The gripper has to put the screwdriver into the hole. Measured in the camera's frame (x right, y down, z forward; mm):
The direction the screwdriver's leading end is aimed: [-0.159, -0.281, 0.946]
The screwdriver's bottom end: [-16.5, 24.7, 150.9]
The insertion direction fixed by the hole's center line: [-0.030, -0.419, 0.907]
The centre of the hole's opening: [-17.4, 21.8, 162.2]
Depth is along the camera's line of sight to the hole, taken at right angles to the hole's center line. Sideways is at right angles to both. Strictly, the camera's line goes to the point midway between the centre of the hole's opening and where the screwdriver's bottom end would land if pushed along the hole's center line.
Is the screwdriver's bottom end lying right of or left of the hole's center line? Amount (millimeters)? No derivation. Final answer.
0 mm
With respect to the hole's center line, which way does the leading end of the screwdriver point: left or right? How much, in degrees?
left, 6 deg
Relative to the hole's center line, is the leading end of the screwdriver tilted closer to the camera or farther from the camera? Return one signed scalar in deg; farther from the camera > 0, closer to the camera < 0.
9
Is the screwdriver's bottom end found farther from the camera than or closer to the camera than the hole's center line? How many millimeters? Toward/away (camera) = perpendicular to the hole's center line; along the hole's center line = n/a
closer, 2 mm
